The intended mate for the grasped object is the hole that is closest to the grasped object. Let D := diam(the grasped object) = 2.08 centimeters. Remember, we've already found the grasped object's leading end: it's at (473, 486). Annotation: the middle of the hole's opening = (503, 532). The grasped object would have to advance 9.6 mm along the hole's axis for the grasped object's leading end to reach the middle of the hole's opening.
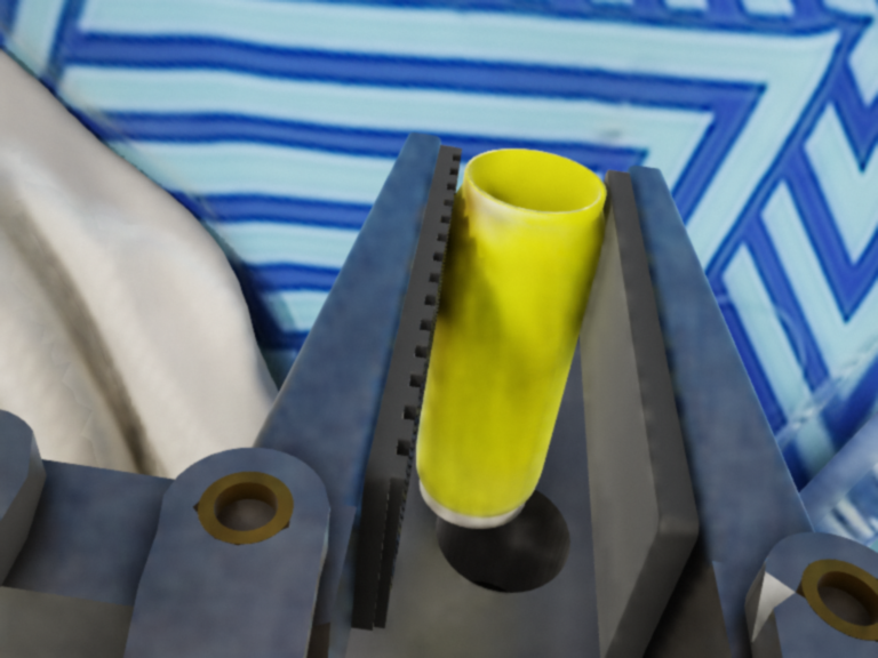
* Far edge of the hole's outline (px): (513, 480)
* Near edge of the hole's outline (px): (491, 590)
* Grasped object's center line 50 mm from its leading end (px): (525, 228)
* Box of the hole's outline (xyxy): [435, 478, 569, 592]
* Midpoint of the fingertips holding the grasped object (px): (521, 227)
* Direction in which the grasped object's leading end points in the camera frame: [-0.11, 0.80, 0.59]
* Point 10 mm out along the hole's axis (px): (512, 496)
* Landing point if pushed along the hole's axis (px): (466, 520)
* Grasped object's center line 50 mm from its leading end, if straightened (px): (522, 243)
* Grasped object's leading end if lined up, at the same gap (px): (512, 498)

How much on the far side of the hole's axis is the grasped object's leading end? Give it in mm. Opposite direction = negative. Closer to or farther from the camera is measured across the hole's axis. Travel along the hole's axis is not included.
0.5

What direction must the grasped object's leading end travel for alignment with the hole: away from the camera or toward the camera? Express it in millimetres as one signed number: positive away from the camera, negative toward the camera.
-0.5

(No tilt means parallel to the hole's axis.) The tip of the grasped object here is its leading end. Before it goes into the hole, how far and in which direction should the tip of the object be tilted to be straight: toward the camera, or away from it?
4° away from the camera
